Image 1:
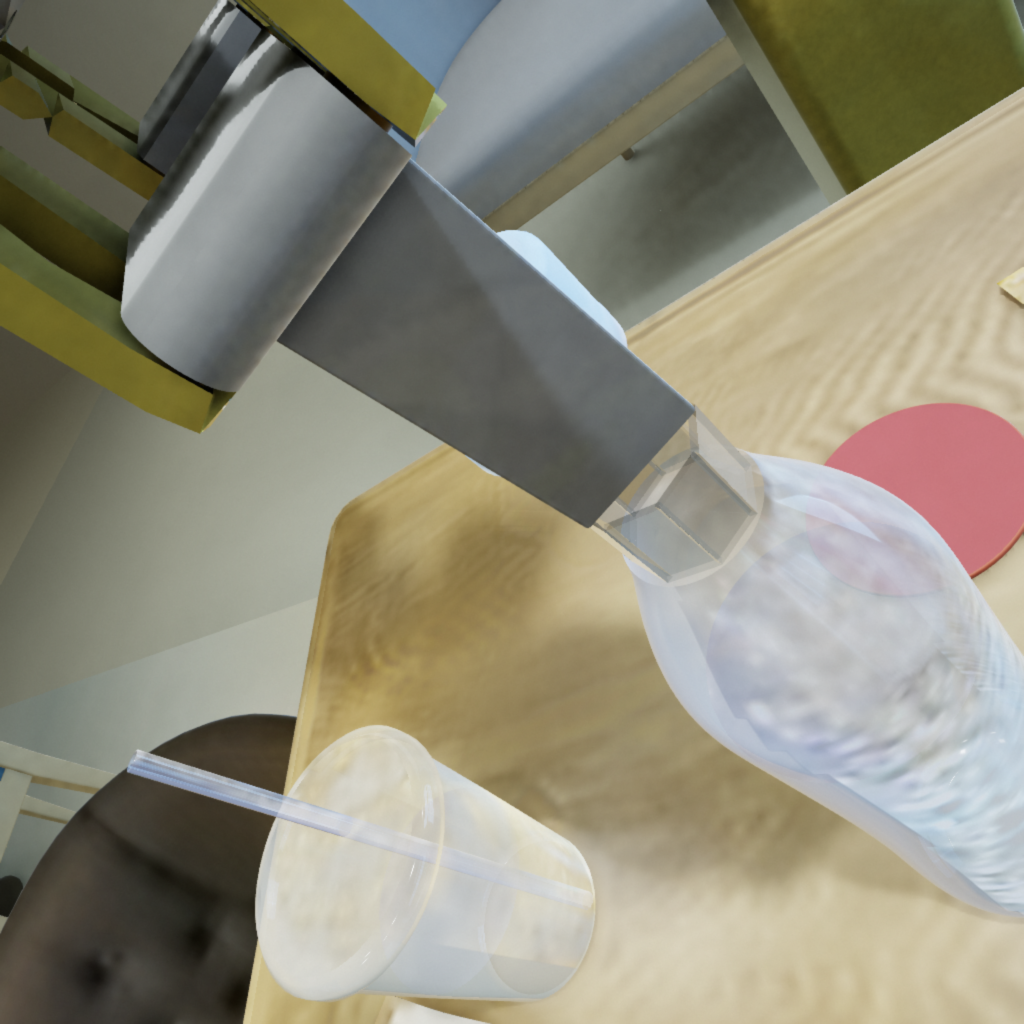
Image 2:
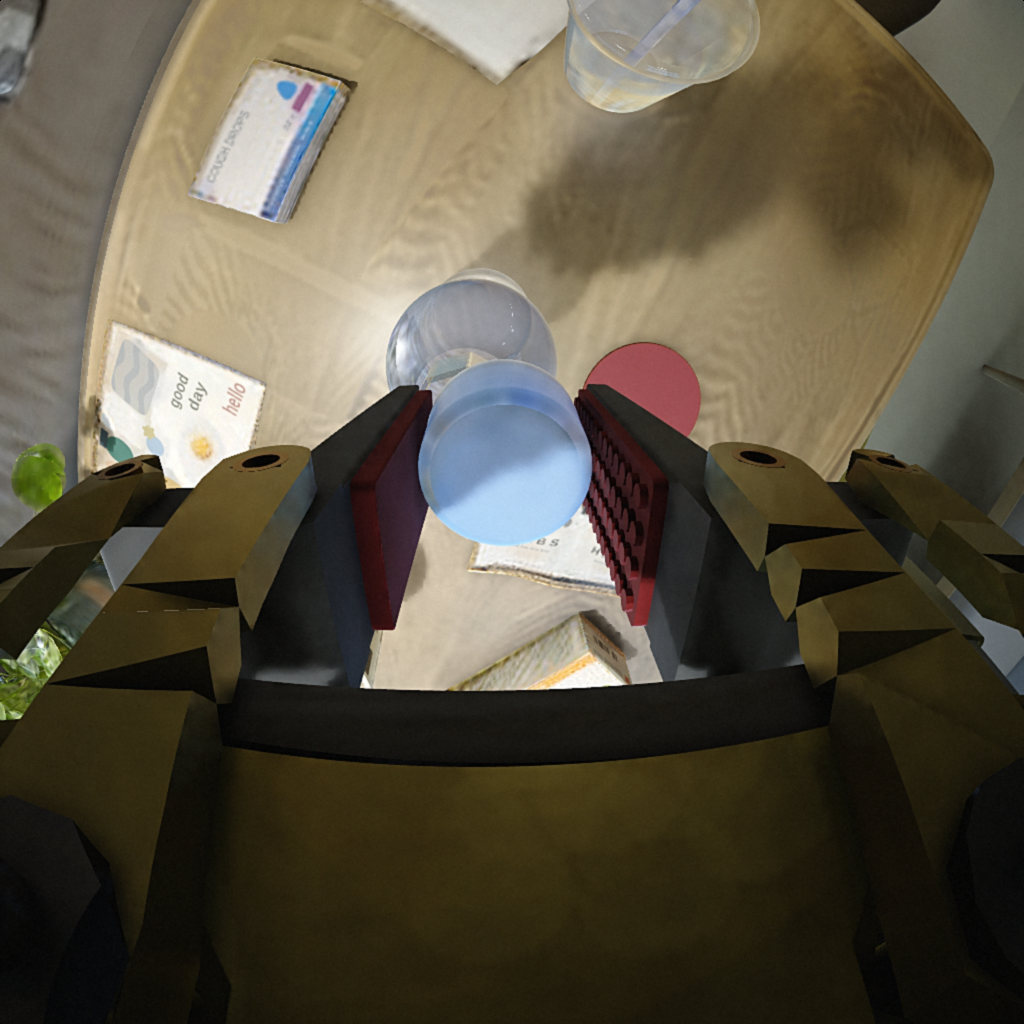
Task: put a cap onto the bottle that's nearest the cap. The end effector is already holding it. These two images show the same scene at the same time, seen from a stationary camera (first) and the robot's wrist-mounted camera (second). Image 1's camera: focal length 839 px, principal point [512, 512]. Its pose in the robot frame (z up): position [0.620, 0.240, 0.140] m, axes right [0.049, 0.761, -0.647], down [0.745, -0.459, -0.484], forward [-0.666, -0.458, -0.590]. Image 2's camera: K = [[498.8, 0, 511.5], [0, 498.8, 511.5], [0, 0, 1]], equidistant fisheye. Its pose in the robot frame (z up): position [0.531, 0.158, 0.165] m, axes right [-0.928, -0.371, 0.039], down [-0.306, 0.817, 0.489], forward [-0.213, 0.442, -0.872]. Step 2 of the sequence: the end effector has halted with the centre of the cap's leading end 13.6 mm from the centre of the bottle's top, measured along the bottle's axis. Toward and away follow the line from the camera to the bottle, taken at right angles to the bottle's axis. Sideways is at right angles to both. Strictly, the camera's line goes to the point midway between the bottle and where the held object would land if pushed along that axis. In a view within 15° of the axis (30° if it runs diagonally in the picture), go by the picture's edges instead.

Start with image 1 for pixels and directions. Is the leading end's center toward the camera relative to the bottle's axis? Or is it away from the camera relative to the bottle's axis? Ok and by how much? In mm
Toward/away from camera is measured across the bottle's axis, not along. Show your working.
Image 1: leading end at [547, 395], bottle at [629, 458]
Image 2: leading end at [503, 430], bottle at [462, 420]
Let g be the gap along the axis, d the offset away from image 1's camera, and s the offset downward in image 1
s ≈ 1.4 mm
In image 1 it looks 16.7 mm out along the axis: 0.77 g + 0.64 d = 16.7
In image 2 it looks 9.1 mm across the axis (right is positive): 0.97 d - 0.24 s = 9.1
Solving: g = 13.6 mm, d = 9.7 mm
Final answer: away, 9.7 mm
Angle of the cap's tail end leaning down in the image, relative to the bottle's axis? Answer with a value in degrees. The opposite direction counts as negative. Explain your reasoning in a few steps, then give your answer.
Leading end at [547, 395]
10 mm back along its center line: [508, 358]
If it were straight, that would be at [507, 359]
The difference has a component of 1.0 px up in the image
At about 6.5 px/mm, that's 1.0 / 6.5 = 0.2 mm
Its tail end leans asin(0.2 / 10) = 1° that way, so its leading end points down in the image
Final answer: -1
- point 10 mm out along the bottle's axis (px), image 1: [593, 425]
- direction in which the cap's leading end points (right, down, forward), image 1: [0.63, 0.49, 0.60]
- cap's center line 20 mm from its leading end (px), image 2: [505, 470]
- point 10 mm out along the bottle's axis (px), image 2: [459, 434]
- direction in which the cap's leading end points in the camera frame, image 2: [-0.03, -0.50, 0.86]
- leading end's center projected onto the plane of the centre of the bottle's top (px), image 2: [502, 411]
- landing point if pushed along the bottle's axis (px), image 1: [597, 440]
